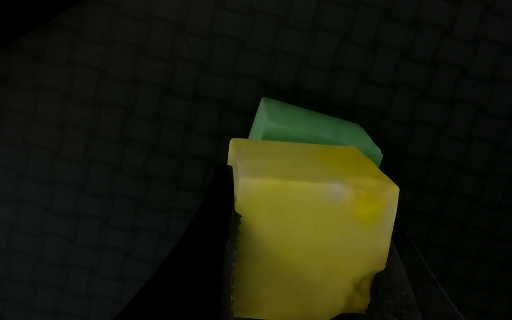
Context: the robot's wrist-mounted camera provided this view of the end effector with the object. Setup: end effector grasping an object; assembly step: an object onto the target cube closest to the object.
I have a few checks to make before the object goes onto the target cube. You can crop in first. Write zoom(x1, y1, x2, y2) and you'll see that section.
zoom(140, 10, 450, 320)
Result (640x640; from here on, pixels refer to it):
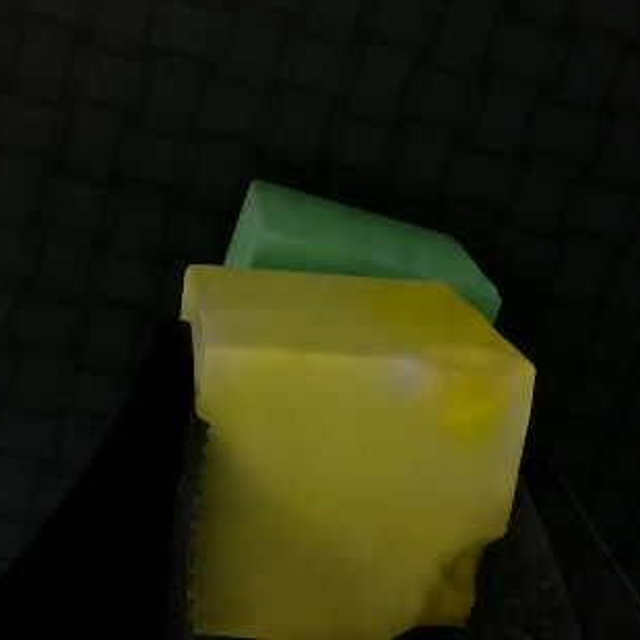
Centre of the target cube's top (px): (344, 376)
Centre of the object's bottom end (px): (305, 391)
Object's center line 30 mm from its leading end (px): (342, 486)
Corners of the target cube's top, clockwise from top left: (262, 225), (507, 299), (420, 514), (188, 449)
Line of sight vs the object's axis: 22°
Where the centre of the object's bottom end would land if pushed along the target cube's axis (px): (303, 379)

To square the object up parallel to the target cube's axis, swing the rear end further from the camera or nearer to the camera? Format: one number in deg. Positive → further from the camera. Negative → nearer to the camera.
1

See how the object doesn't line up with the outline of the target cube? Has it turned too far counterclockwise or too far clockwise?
counterclockwise

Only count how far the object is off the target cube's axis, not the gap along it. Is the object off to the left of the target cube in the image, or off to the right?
It's off to the left.

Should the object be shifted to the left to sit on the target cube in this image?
No

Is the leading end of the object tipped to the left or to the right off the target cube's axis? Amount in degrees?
Left, 5°

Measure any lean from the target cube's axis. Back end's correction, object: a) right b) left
b

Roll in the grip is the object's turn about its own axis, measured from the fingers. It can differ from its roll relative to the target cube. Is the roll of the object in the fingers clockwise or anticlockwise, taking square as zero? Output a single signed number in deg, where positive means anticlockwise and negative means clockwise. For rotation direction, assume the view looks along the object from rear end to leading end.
11
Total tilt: 5°
